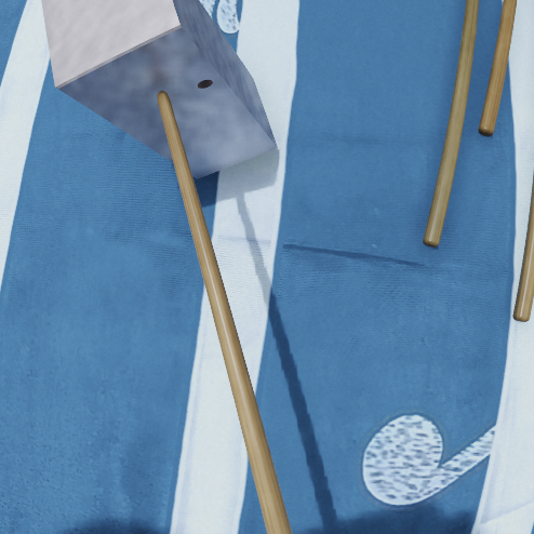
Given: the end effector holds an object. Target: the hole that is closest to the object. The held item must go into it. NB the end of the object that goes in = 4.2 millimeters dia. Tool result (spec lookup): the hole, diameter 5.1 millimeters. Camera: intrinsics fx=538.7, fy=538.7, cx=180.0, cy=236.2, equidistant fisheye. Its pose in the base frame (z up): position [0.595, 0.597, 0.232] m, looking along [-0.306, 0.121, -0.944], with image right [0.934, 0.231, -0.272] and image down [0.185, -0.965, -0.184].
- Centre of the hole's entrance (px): [205, 84]
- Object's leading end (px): [161, 92]
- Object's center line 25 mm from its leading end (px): [181, 164]
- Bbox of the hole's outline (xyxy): [197, 79, 212, 88]
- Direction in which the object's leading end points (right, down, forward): [-0.24, -0.93, 0.27]
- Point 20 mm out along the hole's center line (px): [222, 138]
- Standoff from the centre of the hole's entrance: 1.8 mm
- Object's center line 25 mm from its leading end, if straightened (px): [181, 164]
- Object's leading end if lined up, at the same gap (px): [206, 88]
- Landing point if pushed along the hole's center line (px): [160, 87]

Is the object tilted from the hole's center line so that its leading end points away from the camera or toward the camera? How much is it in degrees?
Away, 1.3 degrees

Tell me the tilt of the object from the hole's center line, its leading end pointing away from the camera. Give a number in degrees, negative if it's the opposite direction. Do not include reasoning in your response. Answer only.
1.3

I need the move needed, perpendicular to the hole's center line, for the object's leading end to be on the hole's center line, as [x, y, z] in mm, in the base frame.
[11.4, 6.2, -7.4]

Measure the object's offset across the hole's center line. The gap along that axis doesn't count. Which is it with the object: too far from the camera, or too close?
Too close to the camera, 5.6 mm.

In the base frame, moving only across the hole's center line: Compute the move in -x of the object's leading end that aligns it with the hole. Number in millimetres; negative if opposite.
-11.4

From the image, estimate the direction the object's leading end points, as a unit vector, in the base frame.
[-0.48, 0.88, -0.02]
